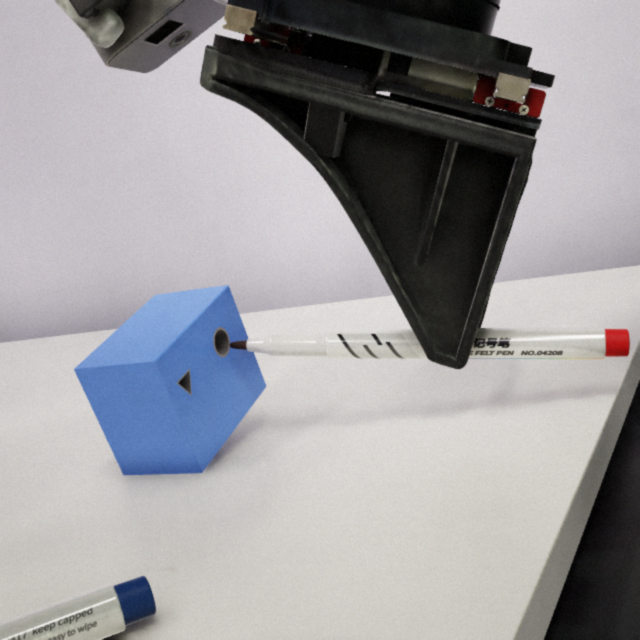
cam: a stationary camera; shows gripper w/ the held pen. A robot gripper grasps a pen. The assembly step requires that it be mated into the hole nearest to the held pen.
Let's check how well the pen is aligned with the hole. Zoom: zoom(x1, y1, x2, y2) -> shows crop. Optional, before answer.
zoom(170, 270, 300, 400)
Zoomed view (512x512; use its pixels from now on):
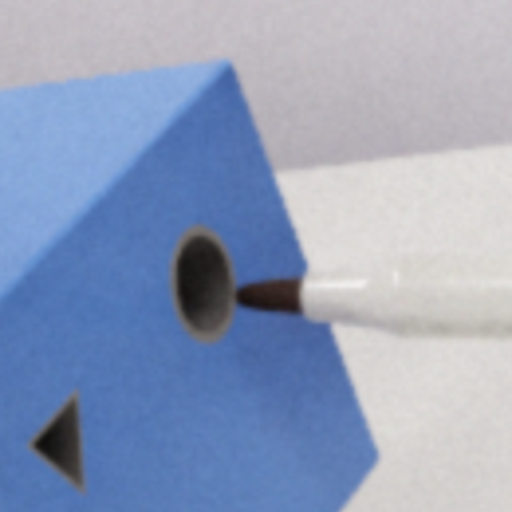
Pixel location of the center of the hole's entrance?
(203,284)
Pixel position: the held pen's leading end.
(235,296)
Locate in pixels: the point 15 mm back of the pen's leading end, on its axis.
(395,295)
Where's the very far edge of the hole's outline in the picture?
(230,281)
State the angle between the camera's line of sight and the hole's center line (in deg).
57.0
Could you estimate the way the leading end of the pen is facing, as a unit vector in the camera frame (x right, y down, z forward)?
[-0.98, 0.01, 0.21]
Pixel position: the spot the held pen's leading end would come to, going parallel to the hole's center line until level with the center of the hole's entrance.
(211,298)
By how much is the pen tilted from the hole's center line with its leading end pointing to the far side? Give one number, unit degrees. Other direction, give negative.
-14.8
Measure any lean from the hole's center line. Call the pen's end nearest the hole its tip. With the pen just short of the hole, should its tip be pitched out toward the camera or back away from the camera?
Back away from the camera
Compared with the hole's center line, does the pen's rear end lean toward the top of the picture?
No
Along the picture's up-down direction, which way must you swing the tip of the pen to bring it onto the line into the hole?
Downward
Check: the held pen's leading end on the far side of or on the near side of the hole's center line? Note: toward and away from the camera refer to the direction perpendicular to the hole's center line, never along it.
Far side
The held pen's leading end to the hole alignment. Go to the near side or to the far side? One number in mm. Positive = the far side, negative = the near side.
-1.1
